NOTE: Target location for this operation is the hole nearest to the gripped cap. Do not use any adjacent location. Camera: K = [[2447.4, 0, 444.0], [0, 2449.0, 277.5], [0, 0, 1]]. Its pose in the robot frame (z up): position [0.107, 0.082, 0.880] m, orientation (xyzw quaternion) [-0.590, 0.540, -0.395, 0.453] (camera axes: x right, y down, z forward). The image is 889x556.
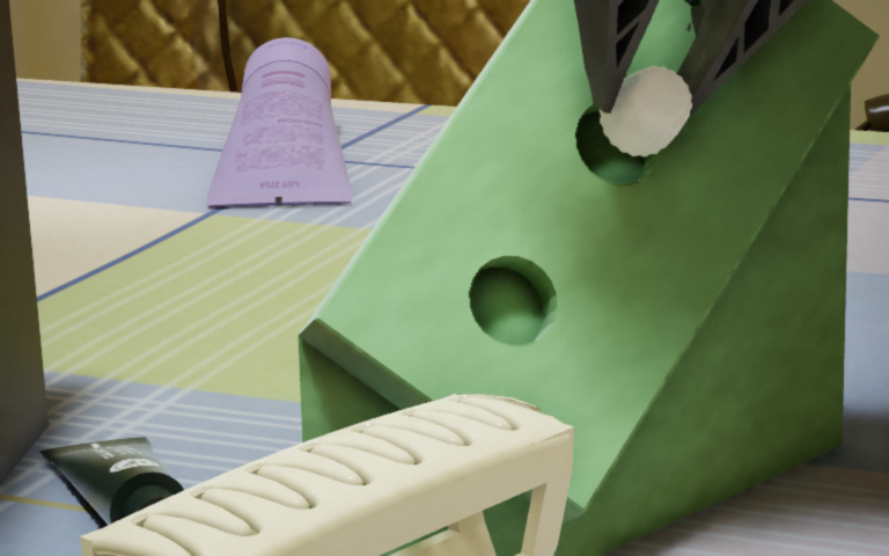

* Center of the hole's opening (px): [618, 141]
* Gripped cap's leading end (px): [637, 118]
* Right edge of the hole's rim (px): [660, 144]
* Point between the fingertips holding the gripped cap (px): [638, 112]
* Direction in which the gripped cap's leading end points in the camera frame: [-0.28, 0.23, 0.93]
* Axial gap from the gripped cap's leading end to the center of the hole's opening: 9.5 mm
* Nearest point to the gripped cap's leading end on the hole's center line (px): [635, 126]
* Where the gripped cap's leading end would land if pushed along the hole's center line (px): [620, 133]
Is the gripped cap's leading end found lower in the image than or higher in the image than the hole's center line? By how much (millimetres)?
1.7 mm higher
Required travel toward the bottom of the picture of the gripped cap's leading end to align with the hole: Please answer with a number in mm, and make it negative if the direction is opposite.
1.7
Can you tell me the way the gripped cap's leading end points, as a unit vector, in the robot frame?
[0.80, 0.37, -0.48]
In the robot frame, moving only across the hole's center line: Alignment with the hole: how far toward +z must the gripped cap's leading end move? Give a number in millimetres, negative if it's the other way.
-1.4
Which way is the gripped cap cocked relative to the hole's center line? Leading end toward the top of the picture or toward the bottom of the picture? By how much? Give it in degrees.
0.9° up
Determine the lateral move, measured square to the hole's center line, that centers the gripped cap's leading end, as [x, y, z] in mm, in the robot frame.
[-1.0, 0.4, -1.4]
